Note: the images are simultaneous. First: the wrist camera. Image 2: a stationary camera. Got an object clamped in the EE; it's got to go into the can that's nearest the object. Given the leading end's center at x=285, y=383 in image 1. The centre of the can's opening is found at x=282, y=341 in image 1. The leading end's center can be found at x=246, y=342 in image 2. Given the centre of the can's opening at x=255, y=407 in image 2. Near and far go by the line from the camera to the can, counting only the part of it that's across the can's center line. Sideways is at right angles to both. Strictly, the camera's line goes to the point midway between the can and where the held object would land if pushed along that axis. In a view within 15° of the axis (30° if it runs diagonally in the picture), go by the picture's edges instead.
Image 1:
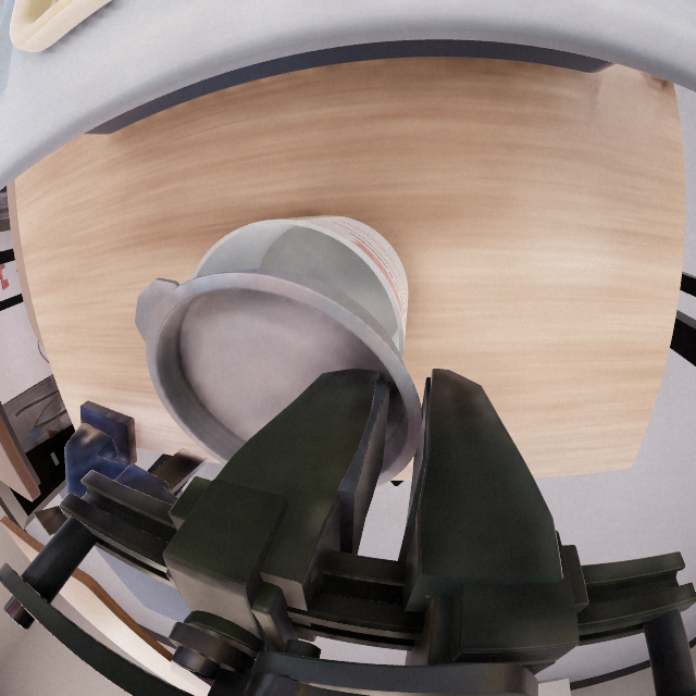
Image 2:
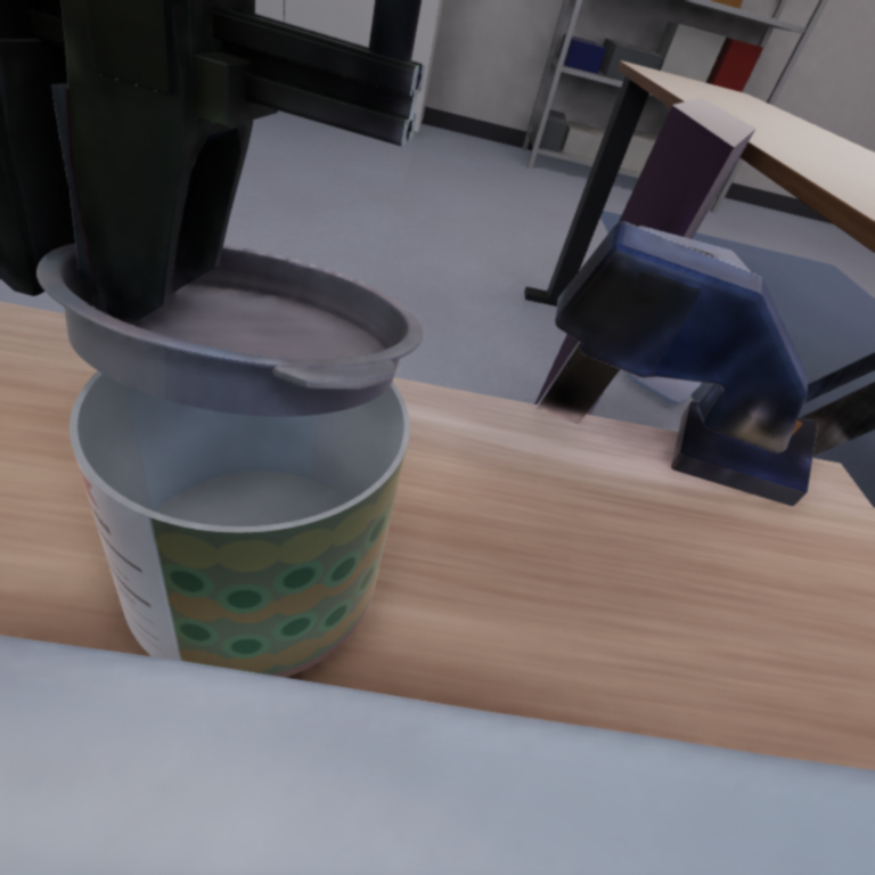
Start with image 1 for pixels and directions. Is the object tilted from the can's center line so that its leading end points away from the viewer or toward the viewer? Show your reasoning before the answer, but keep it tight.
Leading end at x=285, y=383
10 mm back along its center line: x=270, y=411
If it were straight, that would be at x=269, y=404
The difference has a component of 6.7 px away from the viewer
At about 3.48 px/mm, that's 6.7 / 3.48 = 1.9 mm
Its rear end leans asin(1.9 / 10) = 11° that way, so its leading end points toward the viewer
Answer: toward
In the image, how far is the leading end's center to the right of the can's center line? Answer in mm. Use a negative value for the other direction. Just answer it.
7.3
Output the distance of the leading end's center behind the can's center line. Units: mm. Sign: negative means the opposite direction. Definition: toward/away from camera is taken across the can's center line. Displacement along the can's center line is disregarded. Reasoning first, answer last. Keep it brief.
Image 1: leading end at x=285, y=383, can at x=282, y=341
Image 2: leading end at x=246, y=342, can at x=255, y=407
Let g be the gap along the axis, d the offset away from image 1's camera, and s the offset to the right in image 1
s ≈ 7.3 mm
In image 1 it looks 6.8 mm out along the axis: 0.5 g + 0.86 d - 0.07 s = 6.8
In image 2 it looks 12.7 mm out along the axis: 0.77 g + 0.31 d + 0.56 s = 12.7
Solving: g = 10.1 mm, d = 2.6 mm
Answer: 2.6
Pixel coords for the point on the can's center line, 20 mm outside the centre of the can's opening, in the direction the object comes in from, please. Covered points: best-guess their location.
x=250, y=374
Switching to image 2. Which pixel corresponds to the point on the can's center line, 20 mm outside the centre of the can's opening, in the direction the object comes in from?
x=253, y=319
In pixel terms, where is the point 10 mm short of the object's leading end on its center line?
x=252, y=293
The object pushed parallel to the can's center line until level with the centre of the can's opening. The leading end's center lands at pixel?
x=247, y=384
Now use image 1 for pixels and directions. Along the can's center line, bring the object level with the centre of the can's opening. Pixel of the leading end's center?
x=298, y=365
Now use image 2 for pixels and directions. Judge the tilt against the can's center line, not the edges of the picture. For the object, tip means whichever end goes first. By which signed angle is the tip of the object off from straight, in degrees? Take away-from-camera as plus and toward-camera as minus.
-11°
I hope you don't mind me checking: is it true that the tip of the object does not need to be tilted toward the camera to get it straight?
Yes
